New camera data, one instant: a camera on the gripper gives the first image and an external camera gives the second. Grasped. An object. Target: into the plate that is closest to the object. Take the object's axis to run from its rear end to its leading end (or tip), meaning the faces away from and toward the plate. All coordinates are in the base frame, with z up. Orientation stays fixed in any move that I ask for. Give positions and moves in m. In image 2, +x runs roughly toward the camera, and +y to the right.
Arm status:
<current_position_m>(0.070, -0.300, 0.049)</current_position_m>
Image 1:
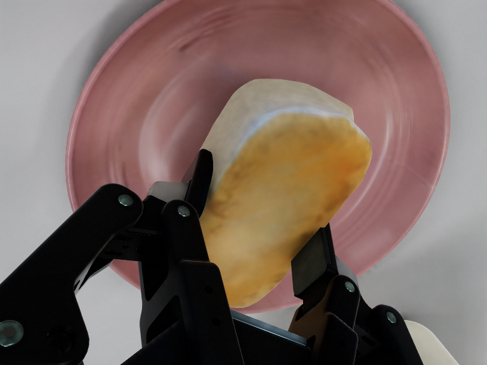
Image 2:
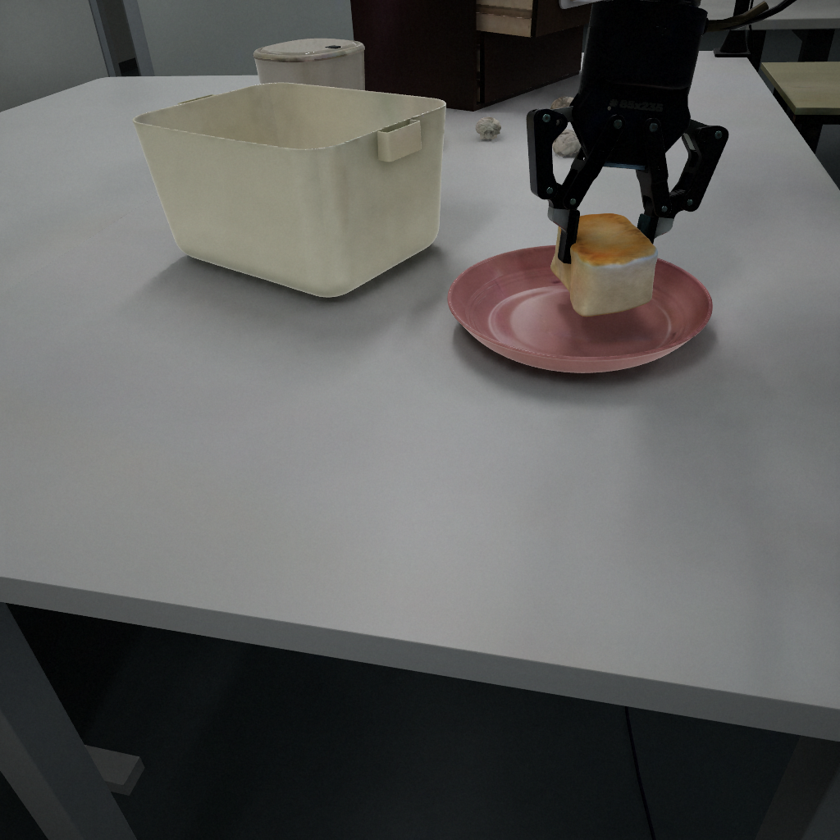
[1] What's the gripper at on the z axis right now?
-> 0.049 m
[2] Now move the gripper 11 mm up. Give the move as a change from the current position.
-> (0.000, 0.000, 0.011)
